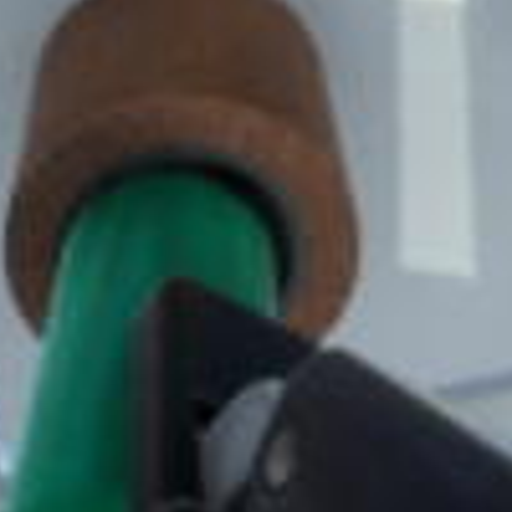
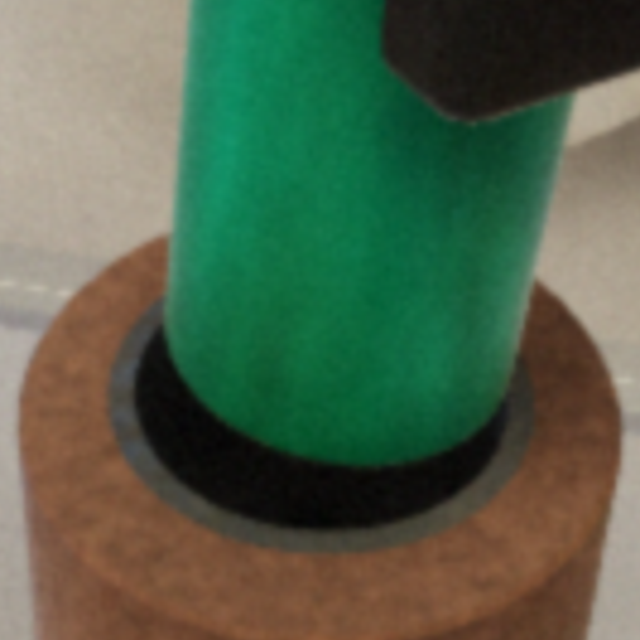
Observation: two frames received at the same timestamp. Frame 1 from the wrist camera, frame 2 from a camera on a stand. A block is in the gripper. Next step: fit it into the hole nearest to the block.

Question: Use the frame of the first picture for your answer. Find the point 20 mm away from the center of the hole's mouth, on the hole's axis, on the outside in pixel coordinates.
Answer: (184, 352)
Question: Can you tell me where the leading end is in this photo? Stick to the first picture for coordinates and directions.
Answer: (167, 268)
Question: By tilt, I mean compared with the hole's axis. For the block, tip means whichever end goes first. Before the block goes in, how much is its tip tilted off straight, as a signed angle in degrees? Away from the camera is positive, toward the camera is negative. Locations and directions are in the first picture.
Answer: +4°
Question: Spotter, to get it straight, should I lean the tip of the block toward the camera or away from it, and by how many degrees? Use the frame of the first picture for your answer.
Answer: Toward the camera, 4°
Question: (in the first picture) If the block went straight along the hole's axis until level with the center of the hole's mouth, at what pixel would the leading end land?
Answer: (167, 255)
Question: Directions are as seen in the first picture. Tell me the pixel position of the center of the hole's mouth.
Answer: (182, 256)
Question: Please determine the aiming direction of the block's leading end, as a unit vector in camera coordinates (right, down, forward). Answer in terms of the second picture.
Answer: [-0.14, 0.88, 0.46]
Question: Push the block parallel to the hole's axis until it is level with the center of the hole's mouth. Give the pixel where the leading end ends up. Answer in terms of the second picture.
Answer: (336, 367)
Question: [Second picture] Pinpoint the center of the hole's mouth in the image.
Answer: (322, 382)
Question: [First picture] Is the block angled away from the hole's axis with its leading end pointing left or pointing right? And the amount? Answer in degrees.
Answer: 3° right
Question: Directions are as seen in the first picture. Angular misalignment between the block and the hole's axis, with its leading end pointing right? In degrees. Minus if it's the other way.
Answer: 3
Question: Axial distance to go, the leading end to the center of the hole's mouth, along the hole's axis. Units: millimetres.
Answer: 3 mm
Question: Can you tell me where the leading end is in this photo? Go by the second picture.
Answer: (337, 340)
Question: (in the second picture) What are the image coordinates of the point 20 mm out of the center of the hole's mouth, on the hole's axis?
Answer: (333, 179)
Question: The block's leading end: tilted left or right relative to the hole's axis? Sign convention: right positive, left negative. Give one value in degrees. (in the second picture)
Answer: -5
